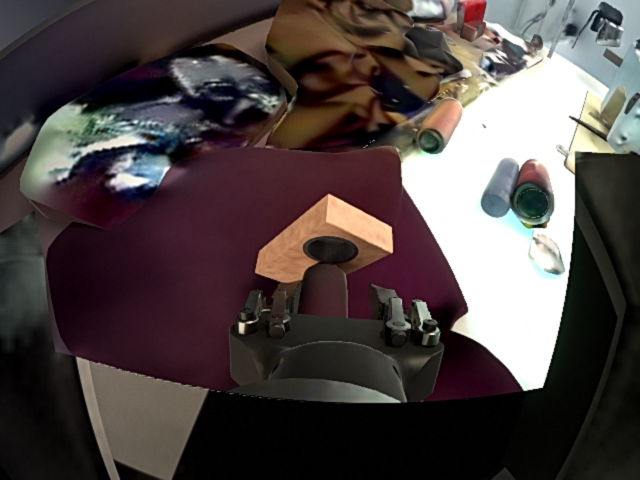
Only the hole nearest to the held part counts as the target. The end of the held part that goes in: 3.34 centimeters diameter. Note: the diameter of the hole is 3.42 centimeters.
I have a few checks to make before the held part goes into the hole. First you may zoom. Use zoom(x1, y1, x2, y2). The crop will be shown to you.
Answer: zoom(280, 210, 400, 330)
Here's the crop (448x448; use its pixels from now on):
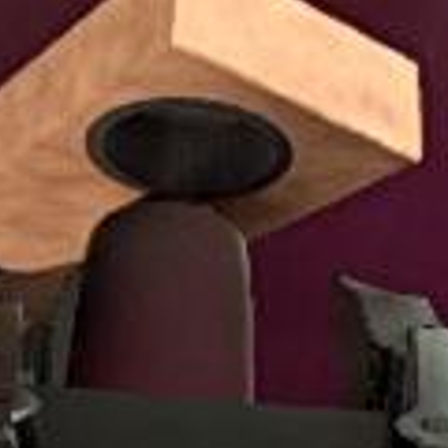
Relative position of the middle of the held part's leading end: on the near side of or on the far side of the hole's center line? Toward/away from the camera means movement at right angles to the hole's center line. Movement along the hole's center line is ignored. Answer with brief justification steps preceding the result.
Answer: Leading end at [170, 216], hole at [188, 152]
Gap along the axis ≈ 6.6 mm
Pushed straight in, it lands at [173, 188]
Its miss has a component of 36.8 px to the far side
Scale that way ≈ 2.32 px/mm
Offset = 36.8 / 2.32 = 15.9 mm
So: far side
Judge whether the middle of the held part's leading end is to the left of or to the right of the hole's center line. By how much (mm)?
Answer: 2.5 mm left
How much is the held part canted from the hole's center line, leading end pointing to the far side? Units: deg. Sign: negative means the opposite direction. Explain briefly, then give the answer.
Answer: If it were straight, the held part would be seen about 64° from end-on
It's seen about 51° from end-on
Its back end leans 64 - 51 = 13° to the near side, so its leading end points to the far side
So: 13
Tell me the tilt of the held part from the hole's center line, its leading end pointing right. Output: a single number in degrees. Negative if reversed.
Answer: 0
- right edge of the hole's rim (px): [274, 159]
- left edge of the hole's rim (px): [101, 145]
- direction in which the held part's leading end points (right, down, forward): [0.08, -0.72, 0.69]
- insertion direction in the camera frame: [0.08, -0.85, 0.51]
